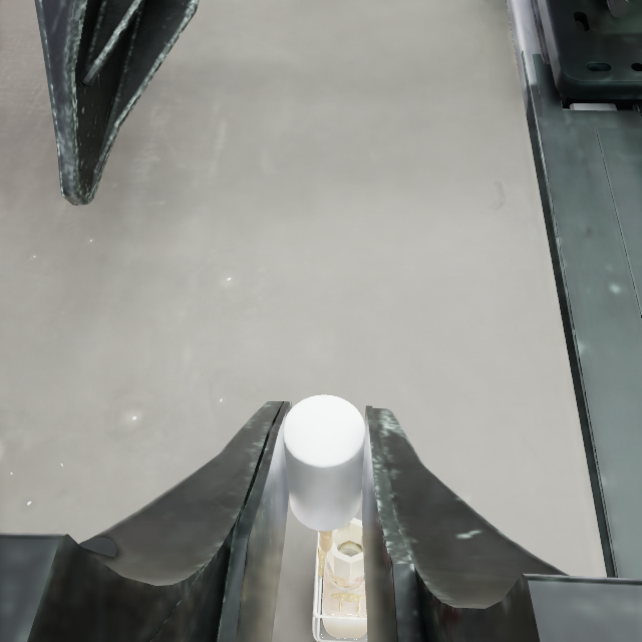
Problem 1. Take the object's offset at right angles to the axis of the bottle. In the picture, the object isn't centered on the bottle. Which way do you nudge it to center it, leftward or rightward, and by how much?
Rightward, 6 mm

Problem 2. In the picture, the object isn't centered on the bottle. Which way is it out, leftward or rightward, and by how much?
Leftward, 6 mm

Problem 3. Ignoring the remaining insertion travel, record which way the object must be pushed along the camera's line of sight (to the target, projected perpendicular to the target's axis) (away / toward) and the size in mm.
Away, 2 mm

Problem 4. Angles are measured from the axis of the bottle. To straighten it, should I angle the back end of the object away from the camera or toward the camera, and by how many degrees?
Toward the camera, 6 degrees

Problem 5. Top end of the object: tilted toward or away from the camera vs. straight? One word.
away

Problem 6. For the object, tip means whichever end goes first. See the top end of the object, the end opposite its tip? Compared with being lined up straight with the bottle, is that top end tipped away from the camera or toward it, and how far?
Away from the camera, 6 degrees.
